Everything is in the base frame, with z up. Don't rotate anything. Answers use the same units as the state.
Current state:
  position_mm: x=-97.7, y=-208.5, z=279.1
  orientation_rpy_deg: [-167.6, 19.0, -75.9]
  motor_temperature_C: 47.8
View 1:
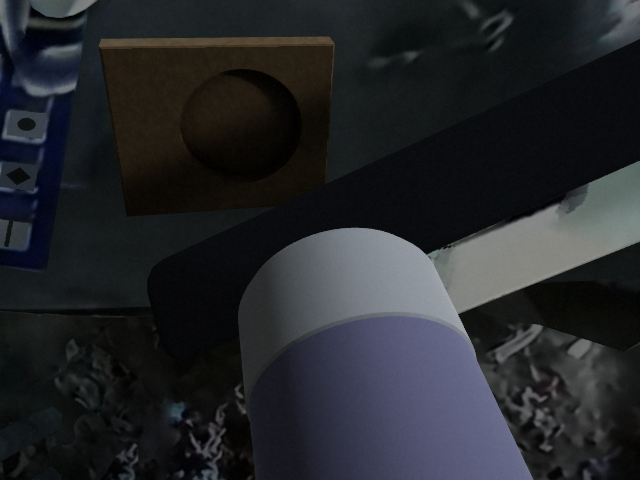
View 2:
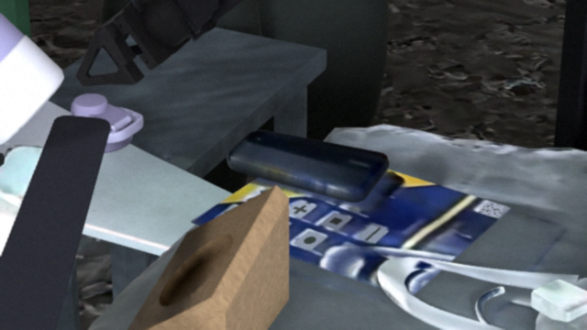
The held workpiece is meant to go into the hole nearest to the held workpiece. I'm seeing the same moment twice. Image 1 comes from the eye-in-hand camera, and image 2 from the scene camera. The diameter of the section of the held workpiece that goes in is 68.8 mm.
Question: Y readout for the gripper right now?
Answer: -208.5
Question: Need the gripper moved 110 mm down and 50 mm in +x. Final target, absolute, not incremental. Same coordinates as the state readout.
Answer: x=-47.7, y=-208.5, z=169.1
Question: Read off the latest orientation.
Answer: [-167.6, 19.0, -75.9]
